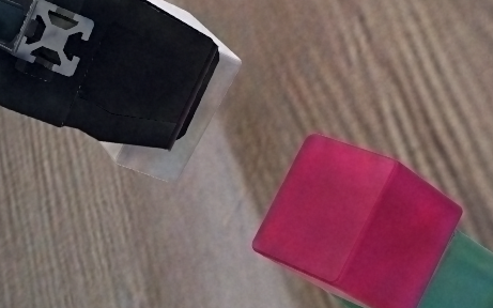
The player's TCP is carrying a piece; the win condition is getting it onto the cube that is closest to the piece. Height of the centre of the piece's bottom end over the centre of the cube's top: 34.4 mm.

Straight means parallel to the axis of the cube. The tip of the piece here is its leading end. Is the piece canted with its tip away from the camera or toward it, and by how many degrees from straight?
Tip toward the camera, 7.9°
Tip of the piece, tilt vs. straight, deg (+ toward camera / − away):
7.9°
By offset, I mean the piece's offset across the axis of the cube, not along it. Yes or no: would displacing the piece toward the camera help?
Yes
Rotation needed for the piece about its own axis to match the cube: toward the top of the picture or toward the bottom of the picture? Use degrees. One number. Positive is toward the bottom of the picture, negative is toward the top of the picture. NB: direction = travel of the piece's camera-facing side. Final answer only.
-14.6
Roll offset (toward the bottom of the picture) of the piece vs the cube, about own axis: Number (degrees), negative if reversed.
14.6
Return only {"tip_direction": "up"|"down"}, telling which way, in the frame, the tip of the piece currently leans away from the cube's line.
{"tip_direction": "up"}
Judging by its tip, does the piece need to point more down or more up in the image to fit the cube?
down
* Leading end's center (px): (184, 96)
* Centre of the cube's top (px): (319, 204)
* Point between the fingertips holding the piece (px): (152, 76)
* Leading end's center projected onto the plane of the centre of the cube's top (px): (286, 158)
